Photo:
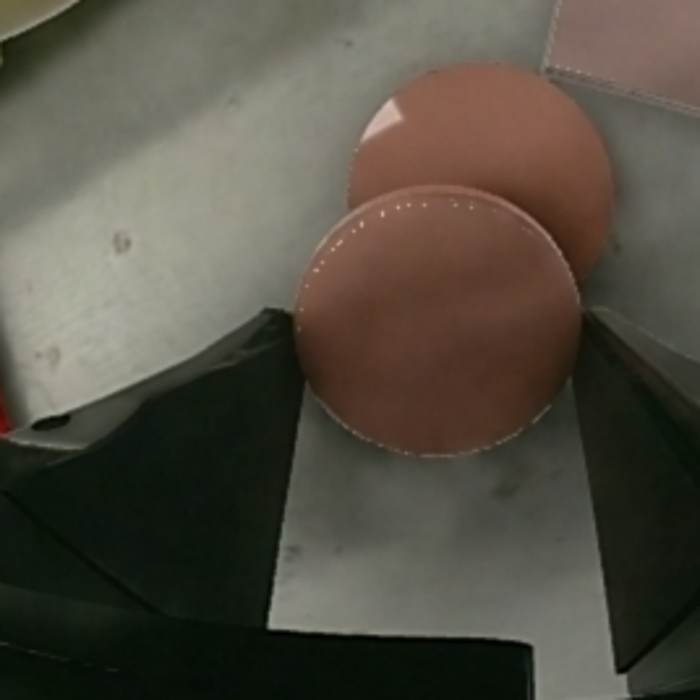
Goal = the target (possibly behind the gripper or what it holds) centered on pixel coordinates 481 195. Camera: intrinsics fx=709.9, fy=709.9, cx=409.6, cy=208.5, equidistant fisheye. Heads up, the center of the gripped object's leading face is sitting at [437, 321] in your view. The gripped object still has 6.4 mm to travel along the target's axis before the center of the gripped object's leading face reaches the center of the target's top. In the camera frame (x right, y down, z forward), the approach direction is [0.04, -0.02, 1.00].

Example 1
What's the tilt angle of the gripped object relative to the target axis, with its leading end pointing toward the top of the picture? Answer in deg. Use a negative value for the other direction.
13
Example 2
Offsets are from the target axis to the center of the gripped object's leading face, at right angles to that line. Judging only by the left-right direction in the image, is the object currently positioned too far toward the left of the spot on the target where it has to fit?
Yes
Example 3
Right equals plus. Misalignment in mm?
-9.3 mm
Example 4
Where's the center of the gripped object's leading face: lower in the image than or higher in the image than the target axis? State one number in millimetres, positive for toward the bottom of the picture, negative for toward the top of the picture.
25.4
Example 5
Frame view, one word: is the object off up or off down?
down
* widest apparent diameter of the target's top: 270 px
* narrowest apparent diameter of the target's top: 264 px
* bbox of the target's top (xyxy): [345, 61, 614, 330]
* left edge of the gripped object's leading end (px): [298, 320]
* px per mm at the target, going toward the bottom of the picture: 4.8
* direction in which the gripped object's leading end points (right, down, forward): [0.02, -0.25, 0.97]
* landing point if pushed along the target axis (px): [437, 315]
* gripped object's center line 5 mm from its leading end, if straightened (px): [437, 325]
